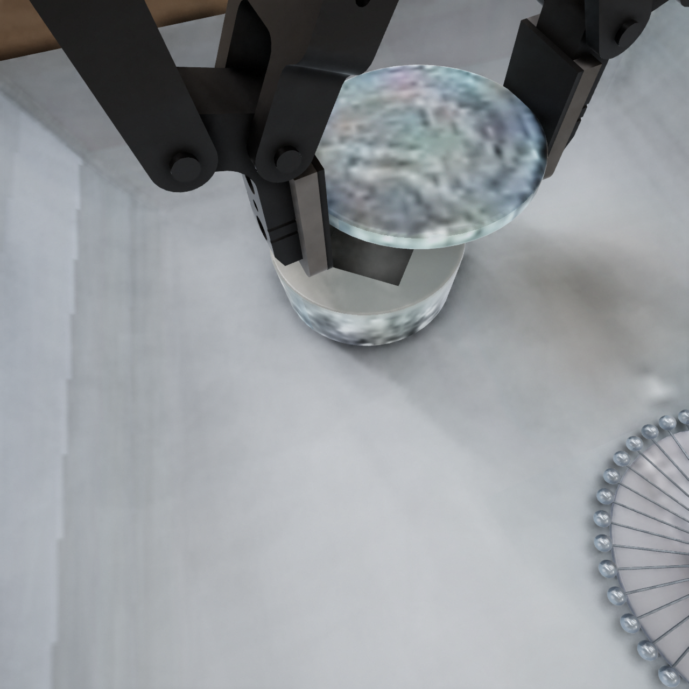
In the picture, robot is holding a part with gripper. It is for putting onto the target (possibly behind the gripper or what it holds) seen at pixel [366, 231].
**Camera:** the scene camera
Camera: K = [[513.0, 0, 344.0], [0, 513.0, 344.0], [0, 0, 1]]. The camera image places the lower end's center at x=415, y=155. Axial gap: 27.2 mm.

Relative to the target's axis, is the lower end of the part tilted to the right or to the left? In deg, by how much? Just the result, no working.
0°
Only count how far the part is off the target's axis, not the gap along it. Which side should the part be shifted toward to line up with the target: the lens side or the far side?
the lens side
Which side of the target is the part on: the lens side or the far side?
the far side
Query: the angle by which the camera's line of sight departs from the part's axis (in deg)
50
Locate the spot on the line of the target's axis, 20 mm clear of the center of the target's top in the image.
x=364, y=182
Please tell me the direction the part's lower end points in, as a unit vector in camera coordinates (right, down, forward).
[0.06, 0.50, 0.87]
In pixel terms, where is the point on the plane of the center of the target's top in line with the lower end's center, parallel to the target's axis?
x=409, y=225
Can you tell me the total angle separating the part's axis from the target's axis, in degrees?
1
